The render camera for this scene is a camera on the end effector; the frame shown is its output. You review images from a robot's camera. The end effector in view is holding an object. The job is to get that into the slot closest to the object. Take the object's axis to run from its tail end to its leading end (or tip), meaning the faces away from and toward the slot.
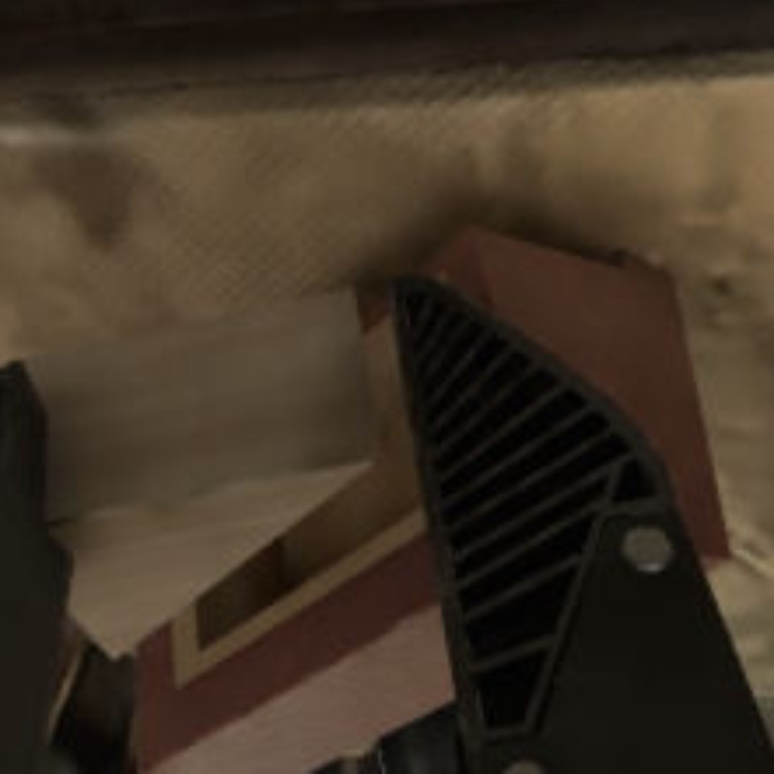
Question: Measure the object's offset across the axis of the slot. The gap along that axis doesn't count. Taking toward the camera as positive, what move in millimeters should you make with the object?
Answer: -20.7 mm

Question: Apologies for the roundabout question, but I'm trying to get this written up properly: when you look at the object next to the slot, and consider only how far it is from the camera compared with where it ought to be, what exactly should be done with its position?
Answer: Move it farther from the camera

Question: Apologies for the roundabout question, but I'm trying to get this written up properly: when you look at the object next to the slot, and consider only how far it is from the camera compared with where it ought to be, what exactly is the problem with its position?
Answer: It's too close to the camera

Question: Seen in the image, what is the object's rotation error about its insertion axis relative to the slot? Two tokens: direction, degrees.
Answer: anticlockwise 2

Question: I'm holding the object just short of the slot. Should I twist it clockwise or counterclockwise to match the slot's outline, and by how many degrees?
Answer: Clockwise, 2 degrees.

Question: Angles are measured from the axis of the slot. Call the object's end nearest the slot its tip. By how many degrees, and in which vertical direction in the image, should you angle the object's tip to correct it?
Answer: 2° up
